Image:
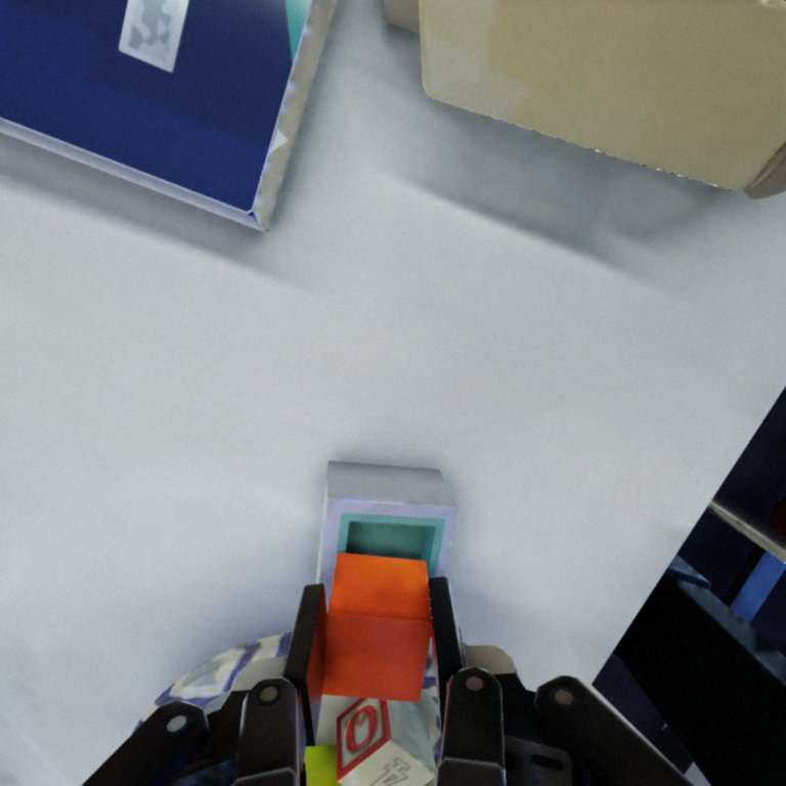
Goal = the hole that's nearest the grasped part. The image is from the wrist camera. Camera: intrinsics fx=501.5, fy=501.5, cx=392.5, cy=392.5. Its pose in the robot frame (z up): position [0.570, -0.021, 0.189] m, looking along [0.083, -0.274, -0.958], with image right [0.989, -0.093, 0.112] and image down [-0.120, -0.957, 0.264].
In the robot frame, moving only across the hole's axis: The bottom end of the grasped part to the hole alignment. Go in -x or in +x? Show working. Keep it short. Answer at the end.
Move right ≈ 5.2 mm, along [1.00, 0.03, 0.00]
Move away from the camera ≈ -5.9 mm, along [0.03, -1.00, 0.00]
x: 5.2 × 1.0 + -5.9 × 0.03 = 5.0 mm
=> +x
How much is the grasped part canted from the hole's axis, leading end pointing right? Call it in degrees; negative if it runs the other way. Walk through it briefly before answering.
Leading end at (377,592)
20 mm back along its center line: (376,635)
If it were straight, that would be at (382,634)
The difference has a component of 6.6 px left
At about 3.28 px/mm, that's 6.6 / 3.28 = 2.0 mm
Its back end leans asin(2.0 / 20) = 6° that way, so its leading end points right
=> 6
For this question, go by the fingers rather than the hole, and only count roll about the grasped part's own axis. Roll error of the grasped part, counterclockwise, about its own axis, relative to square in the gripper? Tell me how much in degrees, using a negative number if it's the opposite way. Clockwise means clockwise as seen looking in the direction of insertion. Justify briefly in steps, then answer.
Across its leading end, its midline runs from (333,588) to (420,596)
Square in the fingers, that would run from (333,594) to (420,589)
So it's rolled about 10° clockwise
=> -10
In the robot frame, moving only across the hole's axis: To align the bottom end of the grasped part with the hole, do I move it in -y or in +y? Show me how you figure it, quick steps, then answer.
Move right ≈ 5.2 mm, along [1.00, 0.03, 0.00]
Move away from the camera ≈ -5.9 mm, along [0.03, -1.00, 0.00]
y: 5.2 × 0.03 + -5.9 × -1.0 = 6.1 mm
=> +y
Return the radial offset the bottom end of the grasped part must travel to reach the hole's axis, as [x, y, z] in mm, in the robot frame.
[5.0, 6.1, 0.0]
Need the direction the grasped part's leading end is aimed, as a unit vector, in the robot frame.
[0.10, 0.01, -0.99]
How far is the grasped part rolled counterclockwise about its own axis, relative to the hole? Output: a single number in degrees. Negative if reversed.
1
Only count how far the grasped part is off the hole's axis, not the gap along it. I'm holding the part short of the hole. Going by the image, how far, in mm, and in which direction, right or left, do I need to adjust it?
5.2 mm, right
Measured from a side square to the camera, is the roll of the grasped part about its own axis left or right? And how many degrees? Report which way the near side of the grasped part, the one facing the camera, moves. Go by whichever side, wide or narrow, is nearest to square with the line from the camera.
right, 5 degrees
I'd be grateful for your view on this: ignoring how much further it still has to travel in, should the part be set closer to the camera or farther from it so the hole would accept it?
closer
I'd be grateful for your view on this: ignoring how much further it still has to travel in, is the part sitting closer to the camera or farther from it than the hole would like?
farther
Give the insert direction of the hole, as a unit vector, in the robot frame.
[0.00, 0.00, -1.00]
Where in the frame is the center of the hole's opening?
(387,561)
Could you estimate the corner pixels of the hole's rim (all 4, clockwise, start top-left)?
(349,520), (435,526), (423,599), (340,596)
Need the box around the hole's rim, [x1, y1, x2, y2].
[340, 520, 435, 599]
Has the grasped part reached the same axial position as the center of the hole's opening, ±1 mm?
no
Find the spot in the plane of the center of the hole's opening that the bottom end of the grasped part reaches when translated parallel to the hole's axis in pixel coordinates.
(375,578)
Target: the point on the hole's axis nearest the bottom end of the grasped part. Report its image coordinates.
(389,574)
